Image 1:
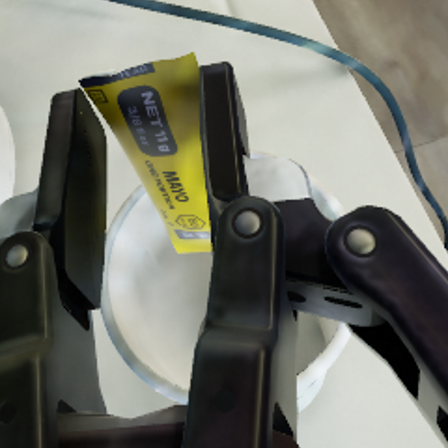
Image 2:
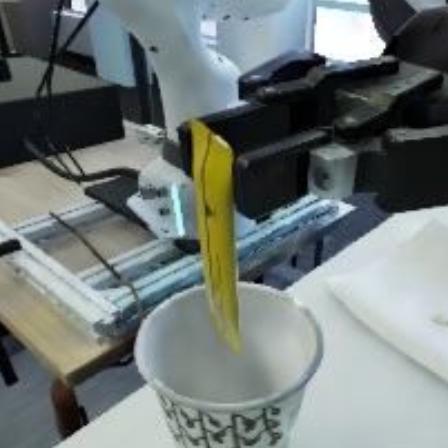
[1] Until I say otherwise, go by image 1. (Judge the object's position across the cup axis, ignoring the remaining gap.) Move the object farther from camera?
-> No

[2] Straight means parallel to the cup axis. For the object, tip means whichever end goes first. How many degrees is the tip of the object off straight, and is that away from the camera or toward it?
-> 3°, toward the camera

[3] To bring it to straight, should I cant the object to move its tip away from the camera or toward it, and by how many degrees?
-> Tip away from the camera, 3°

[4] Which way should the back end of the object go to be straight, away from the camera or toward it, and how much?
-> Toward the camera, 3 degrees.
